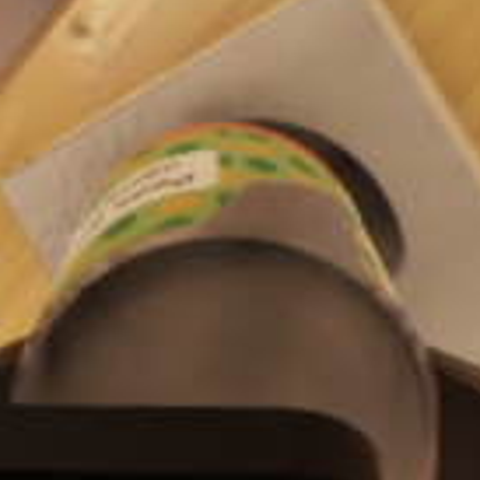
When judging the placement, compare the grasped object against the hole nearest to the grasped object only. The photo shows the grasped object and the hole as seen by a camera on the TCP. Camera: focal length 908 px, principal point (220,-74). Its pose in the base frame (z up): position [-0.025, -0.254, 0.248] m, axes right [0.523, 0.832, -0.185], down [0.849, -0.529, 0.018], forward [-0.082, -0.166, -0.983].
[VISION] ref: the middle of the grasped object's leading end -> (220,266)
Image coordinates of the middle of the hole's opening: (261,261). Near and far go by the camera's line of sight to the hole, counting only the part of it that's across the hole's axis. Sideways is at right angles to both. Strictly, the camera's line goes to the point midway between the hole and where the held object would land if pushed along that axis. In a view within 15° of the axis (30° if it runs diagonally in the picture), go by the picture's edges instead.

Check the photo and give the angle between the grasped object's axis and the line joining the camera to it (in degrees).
25°

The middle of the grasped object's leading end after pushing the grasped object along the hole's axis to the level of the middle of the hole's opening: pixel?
(233,239)

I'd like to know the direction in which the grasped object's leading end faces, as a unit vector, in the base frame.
[-0.15, -0.13, -0.98]

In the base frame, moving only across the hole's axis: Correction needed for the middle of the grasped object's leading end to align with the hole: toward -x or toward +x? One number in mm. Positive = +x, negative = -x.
7.2

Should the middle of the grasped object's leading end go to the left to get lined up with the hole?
No

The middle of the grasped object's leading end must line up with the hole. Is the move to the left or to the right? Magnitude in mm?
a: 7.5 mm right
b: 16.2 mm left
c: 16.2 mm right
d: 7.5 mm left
a

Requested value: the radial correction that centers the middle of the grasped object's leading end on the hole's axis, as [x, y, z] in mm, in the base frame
[7.2, 2.8, 0.0]

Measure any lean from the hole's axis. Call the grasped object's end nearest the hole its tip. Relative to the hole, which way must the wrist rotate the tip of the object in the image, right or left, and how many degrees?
Right, 12 degrees

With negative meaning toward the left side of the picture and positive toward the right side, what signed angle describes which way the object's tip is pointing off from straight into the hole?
-12°

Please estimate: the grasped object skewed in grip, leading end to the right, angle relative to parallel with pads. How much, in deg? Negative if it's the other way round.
0

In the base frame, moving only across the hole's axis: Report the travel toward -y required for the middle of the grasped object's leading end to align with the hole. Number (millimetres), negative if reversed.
-2.8

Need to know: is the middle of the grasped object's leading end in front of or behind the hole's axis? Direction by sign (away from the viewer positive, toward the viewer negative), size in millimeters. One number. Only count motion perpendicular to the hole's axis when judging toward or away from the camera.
-1.9
